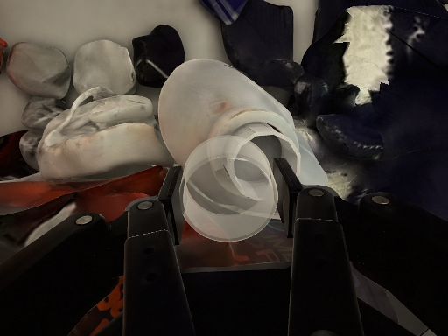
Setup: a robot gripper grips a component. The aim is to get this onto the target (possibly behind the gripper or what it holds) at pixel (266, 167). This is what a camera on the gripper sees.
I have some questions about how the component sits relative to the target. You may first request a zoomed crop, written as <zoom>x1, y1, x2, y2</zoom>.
<zoom>140, 50, 390, 300</zoom>
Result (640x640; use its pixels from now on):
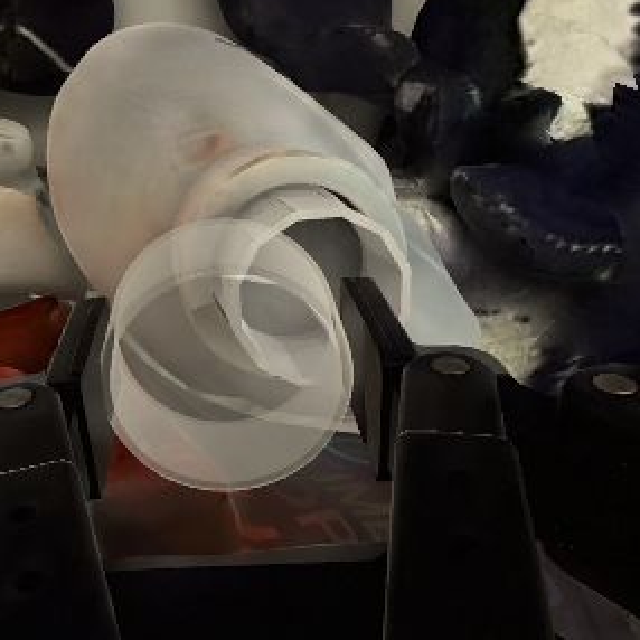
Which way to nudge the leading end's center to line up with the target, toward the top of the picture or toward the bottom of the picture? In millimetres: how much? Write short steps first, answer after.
Leading end at (223, 327), target at (322, 299)
Gap along the axis ≈ 5.4 mm
Pushed straight on, it lands at (220, 319)
Its miss has a component of 16.7 px toward the bottom of the picture
Scale that way ≈ 4.51 px/mm
Offset = 16.7 / 4.51 = 3.7 mm
So: up, 3.7 mm
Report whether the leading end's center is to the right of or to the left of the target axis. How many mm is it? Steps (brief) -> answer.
Leading end at (223, 327), target at (322, 299)
Gap along the axis ≈ 5.4 mm
Pushed straight on, it lands at (220, 319)
Its miss has a component of 101.3 px to the left
Scale that way ≈ 4.65 px/mm
Offset = 101.3 / 4.65 = 21.8 mm
So: left, 21.8 mm
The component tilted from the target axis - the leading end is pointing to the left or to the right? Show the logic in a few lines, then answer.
Leading end at (223, 327)
20 mm back along its center line: (227, 372)
If it were straight, that would be at (236, 362)
The difference has a component of 9.7 px to the left
At about 5.58 px/mm, that's 9.7 / 5.58 = 1.7 mm
Its tail end leans asin(1.7 / 20) = 5° that way, so its leading end points to the right
So: right
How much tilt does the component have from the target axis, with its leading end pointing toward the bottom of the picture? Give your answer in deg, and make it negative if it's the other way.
-5
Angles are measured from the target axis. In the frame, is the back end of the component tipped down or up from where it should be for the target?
down
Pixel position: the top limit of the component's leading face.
(224, 217)
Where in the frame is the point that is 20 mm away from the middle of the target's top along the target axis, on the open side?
(349, 329)
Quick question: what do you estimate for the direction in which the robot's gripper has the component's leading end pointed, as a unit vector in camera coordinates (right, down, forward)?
[-0.02, -0.37, 0.93]
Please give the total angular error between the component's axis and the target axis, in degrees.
7°
